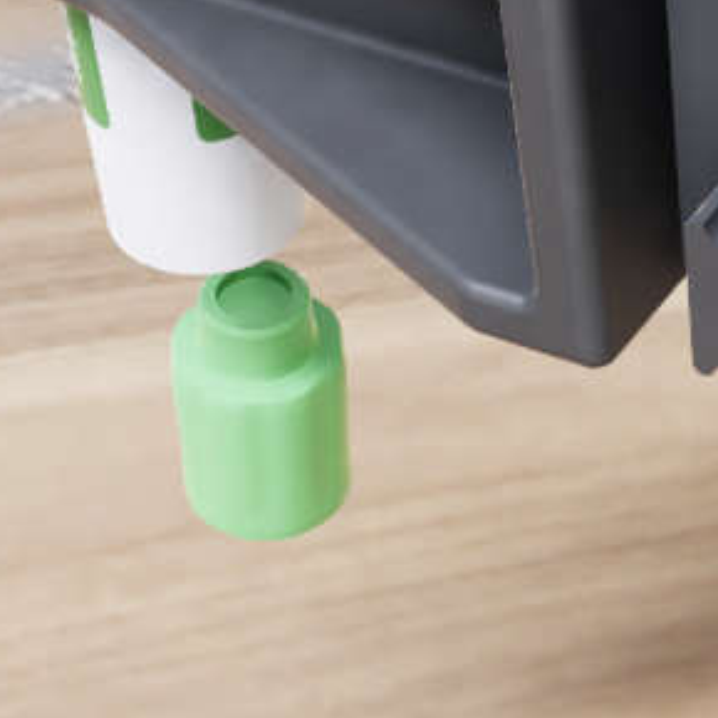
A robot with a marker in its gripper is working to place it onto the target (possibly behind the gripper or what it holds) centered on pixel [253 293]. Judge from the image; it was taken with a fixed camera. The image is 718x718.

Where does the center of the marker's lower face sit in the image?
[209, 213]

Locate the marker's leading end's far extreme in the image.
[204, 153]

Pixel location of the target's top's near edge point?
[257, 334]

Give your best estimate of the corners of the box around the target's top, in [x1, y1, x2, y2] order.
[196, 254, 310, 334]

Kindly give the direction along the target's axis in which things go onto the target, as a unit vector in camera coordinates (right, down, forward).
[-0.10, 0.66, 0.74]

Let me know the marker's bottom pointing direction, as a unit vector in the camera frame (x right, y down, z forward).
[-0.04, 0.70, 0.71]

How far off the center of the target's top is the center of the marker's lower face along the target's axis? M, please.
0.0137 m

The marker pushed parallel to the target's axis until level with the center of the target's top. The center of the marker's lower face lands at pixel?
[220, 322]

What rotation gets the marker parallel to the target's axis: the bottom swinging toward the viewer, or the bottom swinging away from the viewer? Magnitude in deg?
4° away

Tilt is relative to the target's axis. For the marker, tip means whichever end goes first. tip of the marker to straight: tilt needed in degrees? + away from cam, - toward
+4°

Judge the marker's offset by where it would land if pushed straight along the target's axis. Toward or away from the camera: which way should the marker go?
Away from the camera

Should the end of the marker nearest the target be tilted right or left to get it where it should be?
left

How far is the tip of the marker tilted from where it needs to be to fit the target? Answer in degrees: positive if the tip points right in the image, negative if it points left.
+3°
